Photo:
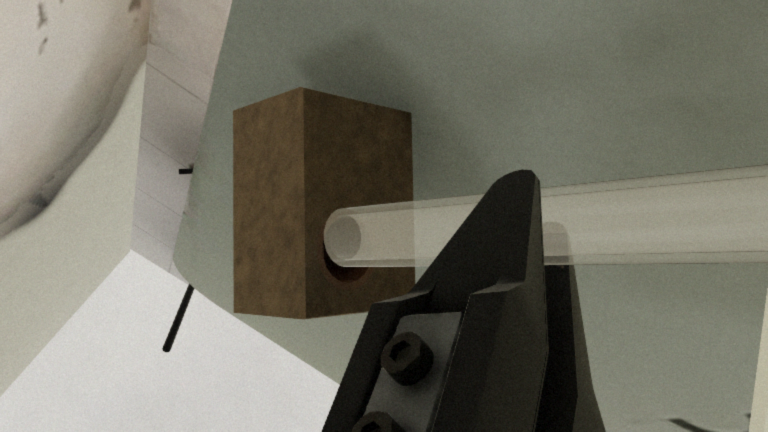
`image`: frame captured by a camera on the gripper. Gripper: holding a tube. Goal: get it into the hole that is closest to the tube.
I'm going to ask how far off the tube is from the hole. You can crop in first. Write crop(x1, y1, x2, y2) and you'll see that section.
crop(180, 120, 450, 390)
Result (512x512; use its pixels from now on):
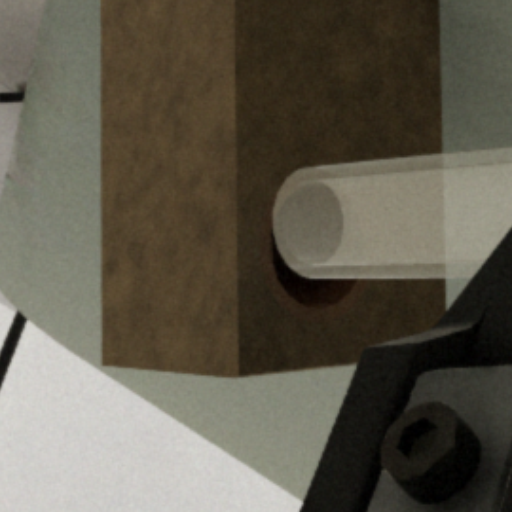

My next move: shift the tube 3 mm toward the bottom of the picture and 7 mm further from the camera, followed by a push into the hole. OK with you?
No. Tilt the tube's tail end 3 degrees nearer to the camera, pivoting on its leading end. Then make that move, and push it straight in.

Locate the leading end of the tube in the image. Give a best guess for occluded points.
x=313, y=222

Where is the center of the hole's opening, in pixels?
x=319, y=245

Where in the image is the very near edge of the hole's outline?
x=270, y=248

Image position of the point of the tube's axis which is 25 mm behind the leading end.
x=488, y=212

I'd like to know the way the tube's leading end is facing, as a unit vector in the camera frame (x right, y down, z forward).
[-0.75, 0.06, 0.66]

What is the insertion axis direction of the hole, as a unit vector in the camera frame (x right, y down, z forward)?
[-0.71, 0.06, 0.70]

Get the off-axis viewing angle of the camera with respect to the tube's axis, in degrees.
45 degrees

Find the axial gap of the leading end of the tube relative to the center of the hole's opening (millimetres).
7 mm

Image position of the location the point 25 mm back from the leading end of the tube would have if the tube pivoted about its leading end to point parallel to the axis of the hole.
x=479, y=212

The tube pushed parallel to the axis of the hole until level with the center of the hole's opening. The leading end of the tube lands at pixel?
x=274, y=224
